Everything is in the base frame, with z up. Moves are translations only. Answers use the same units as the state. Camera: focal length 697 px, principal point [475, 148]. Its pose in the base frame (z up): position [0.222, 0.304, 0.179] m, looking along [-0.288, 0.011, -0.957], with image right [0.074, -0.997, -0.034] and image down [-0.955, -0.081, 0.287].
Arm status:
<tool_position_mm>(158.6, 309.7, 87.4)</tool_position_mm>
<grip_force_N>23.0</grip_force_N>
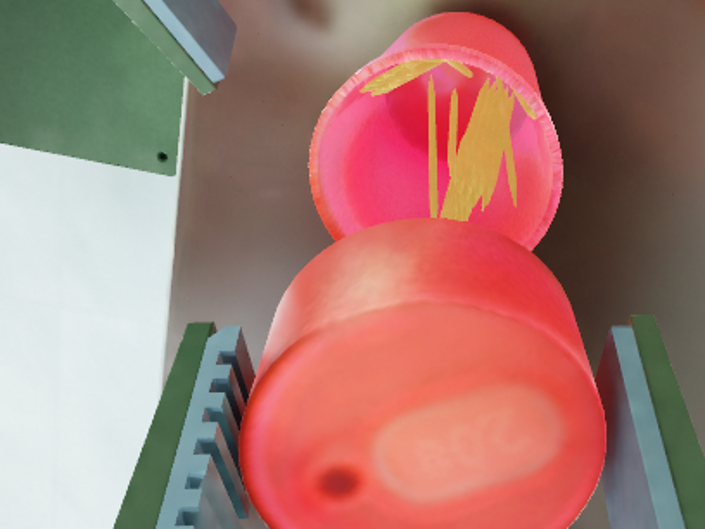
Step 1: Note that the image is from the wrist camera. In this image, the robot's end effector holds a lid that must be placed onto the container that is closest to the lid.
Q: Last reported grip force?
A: 23.0 N

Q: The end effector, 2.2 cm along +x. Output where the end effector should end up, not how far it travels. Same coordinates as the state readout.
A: (180.6, 309.7, 87.4)
